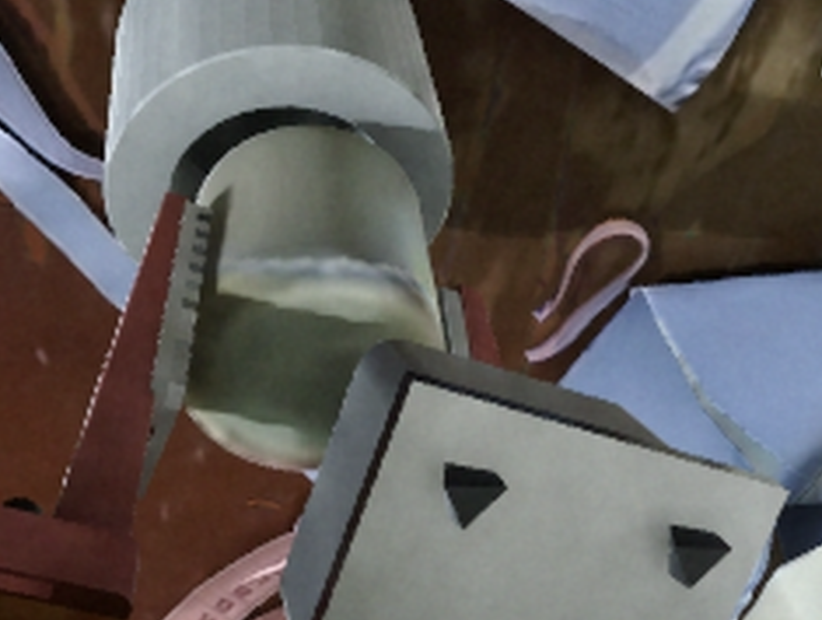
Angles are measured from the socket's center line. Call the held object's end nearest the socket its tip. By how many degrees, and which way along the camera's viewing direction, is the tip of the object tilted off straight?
11° away from the camera
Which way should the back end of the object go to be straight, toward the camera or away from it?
Away from the camera, by 11°.
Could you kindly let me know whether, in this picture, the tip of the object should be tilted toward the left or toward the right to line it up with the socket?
The tip should be tilted toward the left.
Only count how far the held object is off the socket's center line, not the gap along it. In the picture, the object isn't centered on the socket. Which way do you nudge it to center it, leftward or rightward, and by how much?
Leftward, 4 mm
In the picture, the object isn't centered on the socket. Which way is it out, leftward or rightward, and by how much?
Rightward, 4 mm
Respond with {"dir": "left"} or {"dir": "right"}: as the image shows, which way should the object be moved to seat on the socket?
{"dir": "left"}
